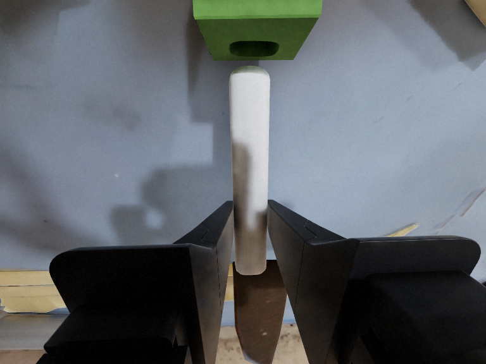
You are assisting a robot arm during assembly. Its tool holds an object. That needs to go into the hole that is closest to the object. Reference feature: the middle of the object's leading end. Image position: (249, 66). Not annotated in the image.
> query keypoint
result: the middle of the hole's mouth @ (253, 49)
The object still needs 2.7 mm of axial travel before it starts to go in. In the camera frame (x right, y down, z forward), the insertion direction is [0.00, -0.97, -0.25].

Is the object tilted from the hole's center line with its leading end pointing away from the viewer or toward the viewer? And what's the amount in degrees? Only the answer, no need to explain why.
toward, 1°
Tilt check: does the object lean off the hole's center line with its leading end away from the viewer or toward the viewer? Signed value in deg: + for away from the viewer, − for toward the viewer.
-1
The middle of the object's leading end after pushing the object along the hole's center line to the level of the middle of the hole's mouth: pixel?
(249, 60)
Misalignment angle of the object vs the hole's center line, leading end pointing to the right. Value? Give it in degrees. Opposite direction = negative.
-1
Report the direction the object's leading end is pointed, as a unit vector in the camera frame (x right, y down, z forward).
[-0.01, -0.97, -0.26]
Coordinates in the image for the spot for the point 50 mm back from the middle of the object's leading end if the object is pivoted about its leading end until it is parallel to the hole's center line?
(248, 169)
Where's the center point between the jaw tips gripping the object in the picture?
(247, 208)
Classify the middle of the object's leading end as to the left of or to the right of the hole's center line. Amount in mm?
left, 2.0 mm
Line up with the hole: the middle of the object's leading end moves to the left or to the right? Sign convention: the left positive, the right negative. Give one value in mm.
-2.0
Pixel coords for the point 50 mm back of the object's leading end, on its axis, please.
(249, 168)
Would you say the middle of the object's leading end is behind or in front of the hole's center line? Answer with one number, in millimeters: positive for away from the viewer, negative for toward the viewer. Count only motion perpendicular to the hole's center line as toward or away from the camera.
+11.0
